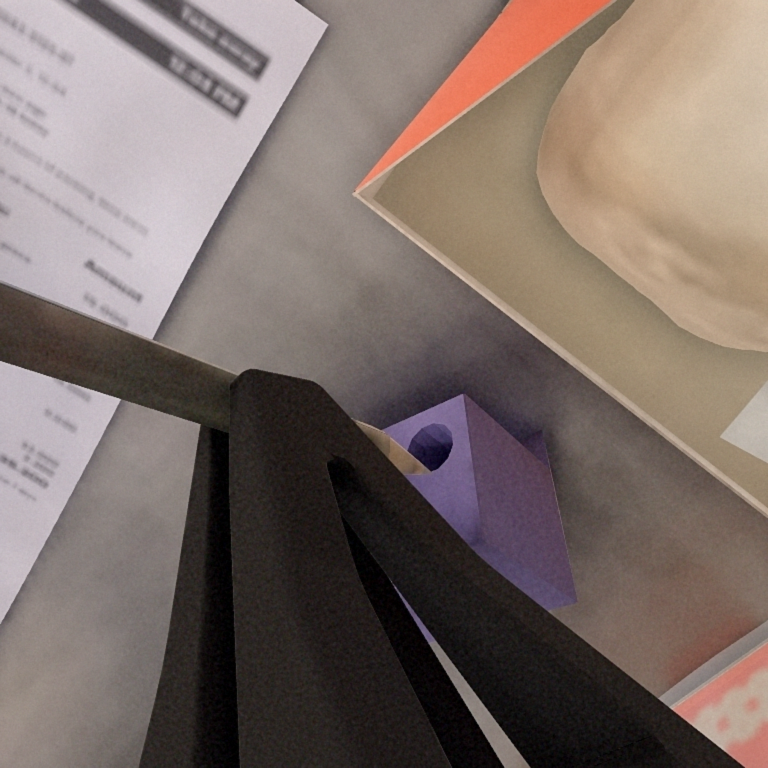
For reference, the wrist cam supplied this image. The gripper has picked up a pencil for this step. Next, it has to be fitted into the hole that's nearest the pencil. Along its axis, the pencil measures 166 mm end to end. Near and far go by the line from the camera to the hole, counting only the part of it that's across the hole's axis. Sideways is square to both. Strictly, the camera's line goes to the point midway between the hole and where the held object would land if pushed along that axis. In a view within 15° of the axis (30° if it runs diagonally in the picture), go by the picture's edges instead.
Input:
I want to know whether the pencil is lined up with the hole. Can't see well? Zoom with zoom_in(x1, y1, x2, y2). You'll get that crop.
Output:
zoom_in(380, 410, 580, 610)
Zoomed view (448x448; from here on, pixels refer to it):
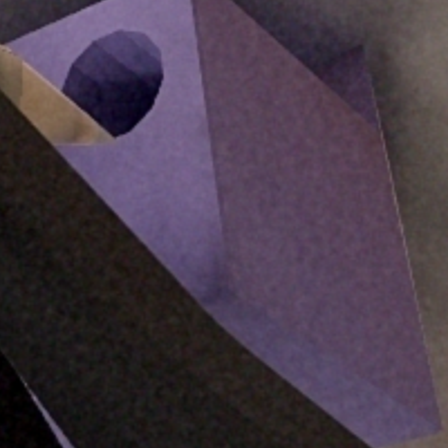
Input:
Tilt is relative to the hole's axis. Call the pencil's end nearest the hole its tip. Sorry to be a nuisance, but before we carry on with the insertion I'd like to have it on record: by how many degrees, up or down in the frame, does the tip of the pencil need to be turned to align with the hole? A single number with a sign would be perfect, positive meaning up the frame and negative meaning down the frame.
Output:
-10°
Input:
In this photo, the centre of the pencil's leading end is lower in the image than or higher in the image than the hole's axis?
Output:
lower
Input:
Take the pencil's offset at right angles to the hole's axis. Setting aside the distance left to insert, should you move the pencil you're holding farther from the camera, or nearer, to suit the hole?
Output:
Farther
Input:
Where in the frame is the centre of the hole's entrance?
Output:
[110, 85]
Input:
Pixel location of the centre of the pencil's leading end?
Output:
[120, 143]
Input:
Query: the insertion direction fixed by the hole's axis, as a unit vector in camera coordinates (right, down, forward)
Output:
[0.59, 0.47, 0.65]
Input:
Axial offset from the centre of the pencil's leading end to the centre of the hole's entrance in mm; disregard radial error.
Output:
6 mm
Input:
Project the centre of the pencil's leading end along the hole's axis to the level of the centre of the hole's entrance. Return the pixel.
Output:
[161, 172]
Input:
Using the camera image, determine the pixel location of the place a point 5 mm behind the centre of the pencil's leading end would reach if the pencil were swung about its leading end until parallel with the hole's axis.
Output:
[84, 117]
